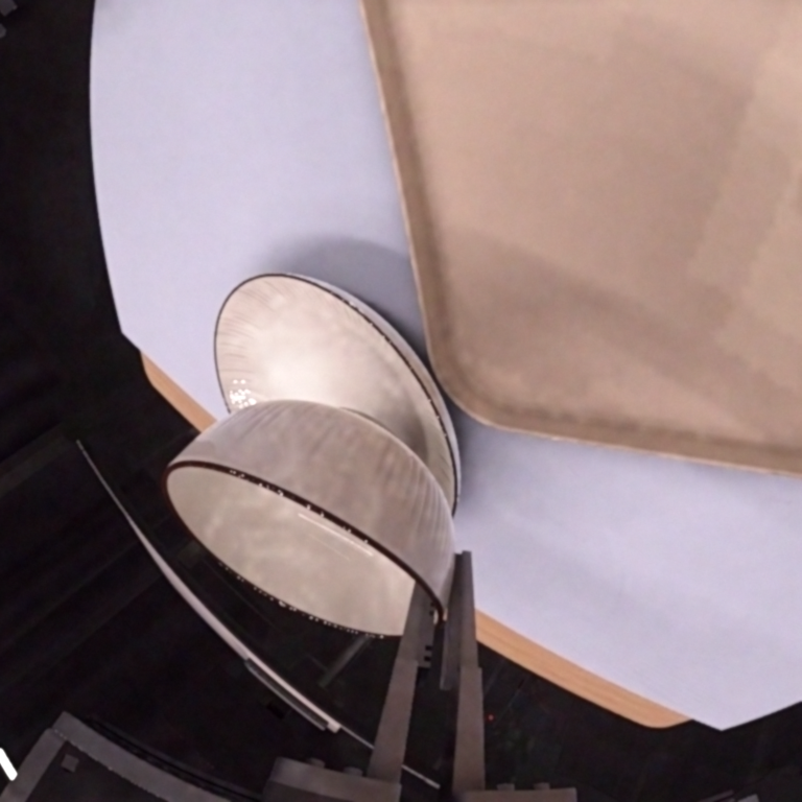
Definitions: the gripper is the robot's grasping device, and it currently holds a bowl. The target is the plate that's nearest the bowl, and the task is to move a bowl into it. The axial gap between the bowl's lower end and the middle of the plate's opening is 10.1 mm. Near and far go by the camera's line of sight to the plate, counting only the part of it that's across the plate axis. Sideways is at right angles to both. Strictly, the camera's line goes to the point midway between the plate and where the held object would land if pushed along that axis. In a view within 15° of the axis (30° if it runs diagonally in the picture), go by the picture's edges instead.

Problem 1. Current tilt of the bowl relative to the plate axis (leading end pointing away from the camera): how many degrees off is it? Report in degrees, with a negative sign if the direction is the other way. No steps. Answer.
5
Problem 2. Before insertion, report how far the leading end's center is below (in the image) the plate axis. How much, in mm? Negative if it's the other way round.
20.9
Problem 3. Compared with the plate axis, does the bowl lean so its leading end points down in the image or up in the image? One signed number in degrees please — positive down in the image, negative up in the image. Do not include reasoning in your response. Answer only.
-15
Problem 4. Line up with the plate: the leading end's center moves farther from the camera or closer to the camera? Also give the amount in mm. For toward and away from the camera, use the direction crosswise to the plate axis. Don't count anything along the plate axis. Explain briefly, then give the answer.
Leading end at [356, 451], plate at [310, 434]
Gap along the axis ≈ 10.1 mm
Pushed straight in, it lands at [369, 439]
Its miss has a component of 42.7 px closer to the camera
Scale that way ≈ 1.07 px/mm
Offset = 42.7 / 1.07 = 39.9 mm
Final answer: Farther, 39.9 mm
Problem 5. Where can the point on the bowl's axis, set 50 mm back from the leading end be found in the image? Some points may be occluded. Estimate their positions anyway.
[306, 541]
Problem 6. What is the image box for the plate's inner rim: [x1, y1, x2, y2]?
[215, 277, 453, 554]
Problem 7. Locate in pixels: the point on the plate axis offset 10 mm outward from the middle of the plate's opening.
[297, 444]
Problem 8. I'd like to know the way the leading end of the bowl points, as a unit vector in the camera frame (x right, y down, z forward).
[0.32, -0.63, 0.71]
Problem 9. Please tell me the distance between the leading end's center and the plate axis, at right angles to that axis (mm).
45.1 mm
